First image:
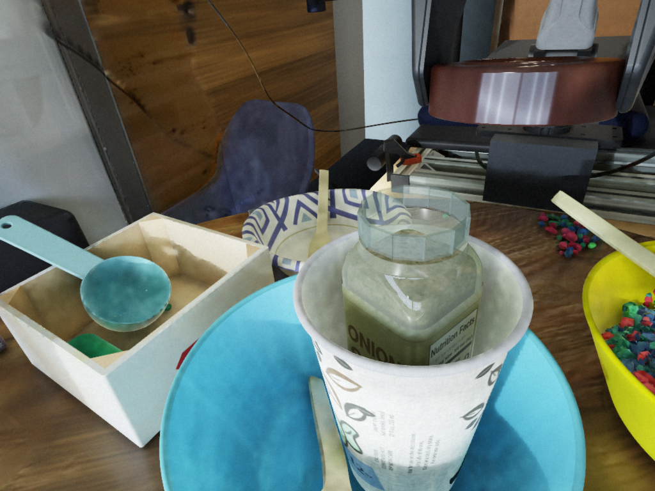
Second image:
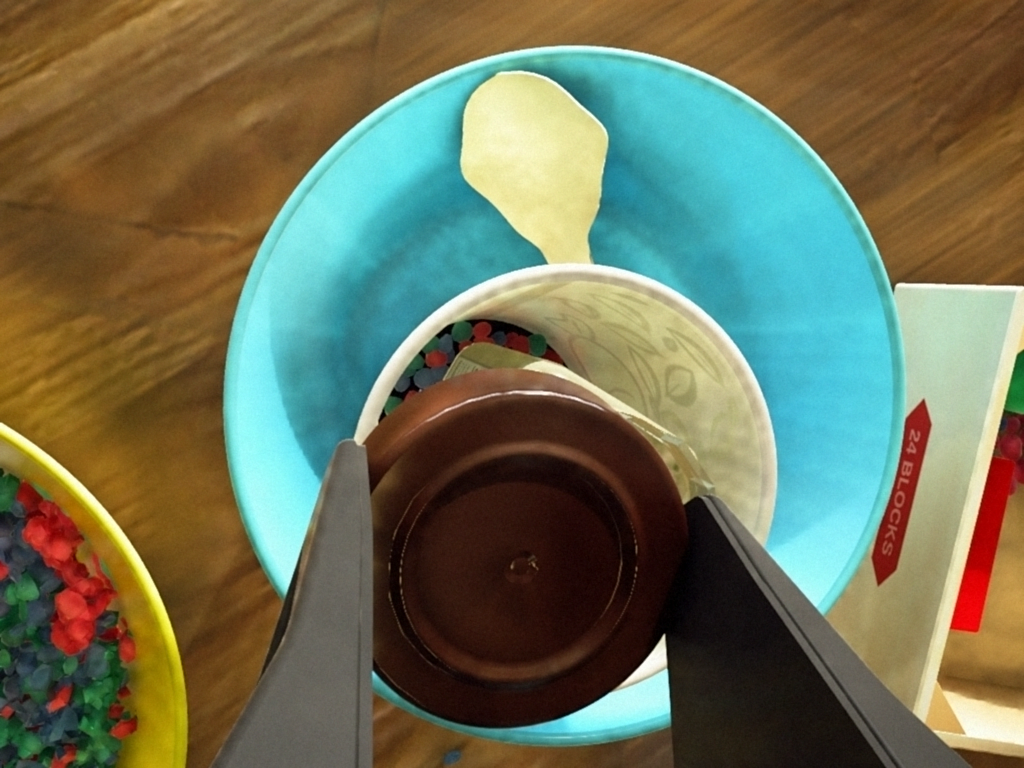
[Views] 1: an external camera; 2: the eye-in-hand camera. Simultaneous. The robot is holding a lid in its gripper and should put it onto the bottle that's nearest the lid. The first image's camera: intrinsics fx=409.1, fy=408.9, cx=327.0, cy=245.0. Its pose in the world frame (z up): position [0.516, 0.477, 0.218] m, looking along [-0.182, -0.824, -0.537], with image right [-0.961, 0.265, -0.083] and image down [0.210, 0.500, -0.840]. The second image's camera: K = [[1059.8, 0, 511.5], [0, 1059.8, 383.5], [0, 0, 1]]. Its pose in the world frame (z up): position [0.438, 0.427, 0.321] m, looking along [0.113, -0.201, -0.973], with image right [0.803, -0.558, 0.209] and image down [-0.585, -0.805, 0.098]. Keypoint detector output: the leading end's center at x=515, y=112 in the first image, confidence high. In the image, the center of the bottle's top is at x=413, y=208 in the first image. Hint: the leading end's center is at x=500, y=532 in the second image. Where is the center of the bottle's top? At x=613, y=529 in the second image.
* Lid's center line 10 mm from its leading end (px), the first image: x=521, y=70
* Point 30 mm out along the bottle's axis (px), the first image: x=416, y=121
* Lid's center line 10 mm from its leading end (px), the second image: x=516, y=561
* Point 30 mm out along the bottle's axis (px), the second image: x=676, y=578
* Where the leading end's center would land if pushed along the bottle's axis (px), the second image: x=457, y=481
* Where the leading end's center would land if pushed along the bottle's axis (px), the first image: x=496, y=229
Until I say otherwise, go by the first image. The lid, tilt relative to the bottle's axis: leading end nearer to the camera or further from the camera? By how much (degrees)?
Nearer, 7.5°
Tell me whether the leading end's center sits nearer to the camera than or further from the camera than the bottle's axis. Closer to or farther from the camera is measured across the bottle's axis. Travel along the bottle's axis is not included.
Nearer
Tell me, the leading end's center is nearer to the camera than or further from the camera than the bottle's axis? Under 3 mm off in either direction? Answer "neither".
Nearer
